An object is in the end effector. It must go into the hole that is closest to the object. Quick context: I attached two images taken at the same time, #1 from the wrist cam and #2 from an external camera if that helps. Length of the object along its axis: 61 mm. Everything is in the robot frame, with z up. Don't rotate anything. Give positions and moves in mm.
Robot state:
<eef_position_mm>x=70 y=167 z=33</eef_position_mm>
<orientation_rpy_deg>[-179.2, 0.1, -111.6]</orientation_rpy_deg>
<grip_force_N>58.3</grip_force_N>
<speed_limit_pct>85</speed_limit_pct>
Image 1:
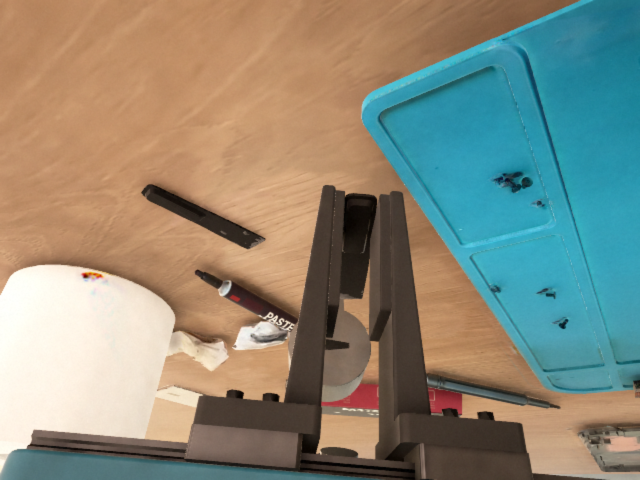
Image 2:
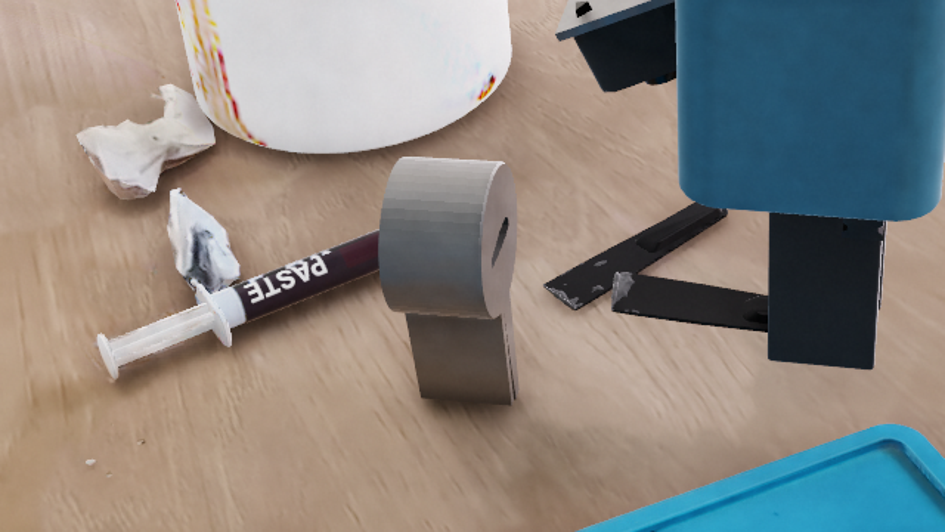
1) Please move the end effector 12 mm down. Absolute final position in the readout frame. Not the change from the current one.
x=70 y=167 z=21
